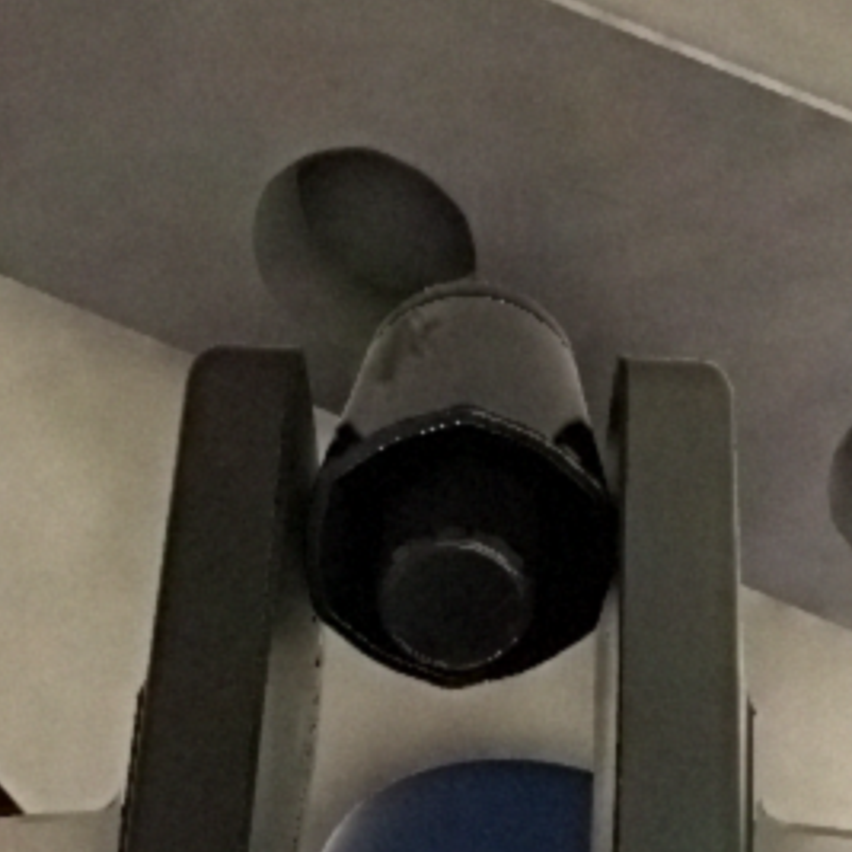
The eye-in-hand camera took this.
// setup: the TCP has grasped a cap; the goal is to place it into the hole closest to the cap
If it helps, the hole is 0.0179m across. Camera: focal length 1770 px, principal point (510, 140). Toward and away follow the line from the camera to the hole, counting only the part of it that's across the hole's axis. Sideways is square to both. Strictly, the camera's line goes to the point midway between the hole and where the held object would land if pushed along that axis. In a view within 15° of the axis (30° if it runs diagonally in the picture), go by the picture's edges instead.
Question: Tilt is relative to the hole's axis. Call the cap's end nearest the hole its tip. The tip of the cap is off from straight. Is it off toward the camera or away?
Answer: away

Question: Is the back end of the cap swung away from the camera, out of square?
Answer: No

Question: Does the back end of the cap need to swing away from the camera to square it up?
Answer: Yes

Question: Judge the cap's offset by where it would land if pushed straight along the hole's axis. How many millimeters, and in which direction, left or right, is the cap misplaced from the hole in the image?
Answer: 11 mm, right

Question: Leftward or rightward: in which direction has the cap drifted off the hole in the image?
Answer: Rightward

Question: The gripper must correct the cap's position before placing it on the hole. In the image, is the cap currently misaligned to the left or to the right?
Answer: To the right

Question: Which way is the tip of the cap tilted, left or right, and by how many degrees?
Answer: Left, 8 degrees
